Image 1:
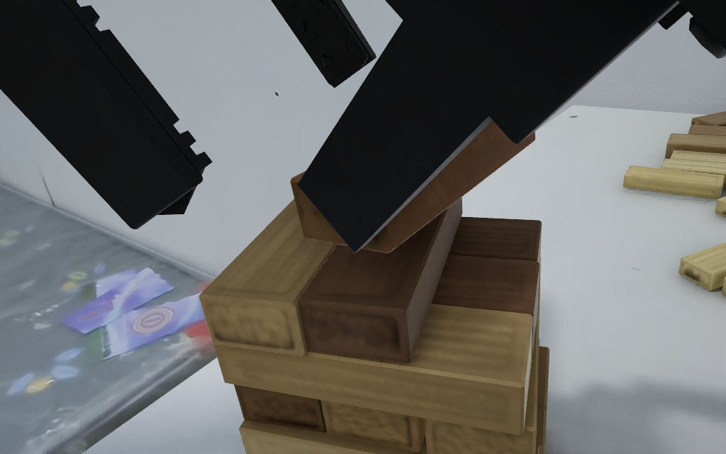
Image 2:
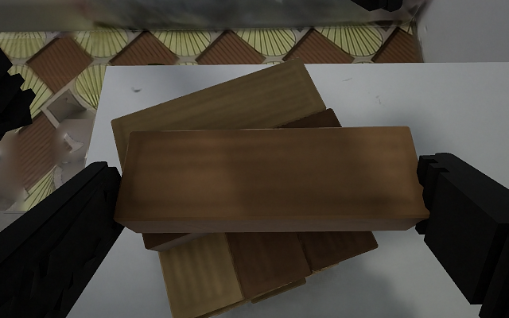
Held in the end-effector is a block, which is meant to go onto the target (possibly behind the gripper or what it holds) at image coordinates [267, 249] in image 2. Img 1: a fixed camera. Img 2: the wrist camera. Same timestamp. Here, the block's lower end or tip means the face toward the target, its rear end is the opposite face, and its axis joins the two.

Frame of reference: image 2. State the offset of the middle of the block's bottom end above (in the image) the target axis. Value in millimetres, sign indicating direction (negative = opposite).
13.5
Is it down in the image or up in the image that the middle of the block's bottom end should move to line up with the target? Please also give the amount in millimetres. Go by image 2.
down, 13.5 mm
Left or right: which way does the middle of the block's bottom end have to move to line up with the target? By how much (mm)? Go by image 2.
left, 0.5 mm
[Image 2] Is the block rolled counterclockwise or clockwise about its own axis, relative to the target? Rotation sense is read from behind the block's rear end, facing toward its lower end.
clockwise
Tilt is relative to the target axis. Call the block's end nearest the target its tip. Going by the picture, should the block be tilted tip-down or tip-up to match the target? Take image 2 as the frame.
tip-up
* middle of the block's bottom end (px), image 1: (433, 184)
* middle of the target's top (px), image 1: (487, 280)
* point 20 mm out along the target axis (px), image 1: (486, 202)
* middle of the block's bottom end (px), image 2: (268, 189)
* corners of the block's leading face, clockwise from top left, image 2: (148, 154), (390, 149), (407, 231), (135, 233)
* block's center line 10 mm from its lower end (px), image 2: (268, 175)
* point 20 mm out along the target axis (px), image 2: (267, 244)
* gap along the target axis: 21.9 mm
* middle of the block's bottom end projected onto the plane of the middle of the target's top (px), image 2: (268, 206)
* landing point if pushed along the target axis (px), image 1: (438, 265)
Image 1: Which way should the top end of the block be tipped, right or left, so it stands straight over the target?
It should be tipped right.
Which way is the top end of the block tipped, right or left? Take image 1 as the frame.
It's tipped left.
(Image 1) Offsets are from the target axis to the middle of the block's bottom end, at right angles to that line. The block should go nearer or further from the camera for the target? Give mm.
Nearer, 7.2 mm.
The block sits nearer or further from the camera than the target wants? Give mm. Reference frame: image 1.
Further, 7.2 mm.
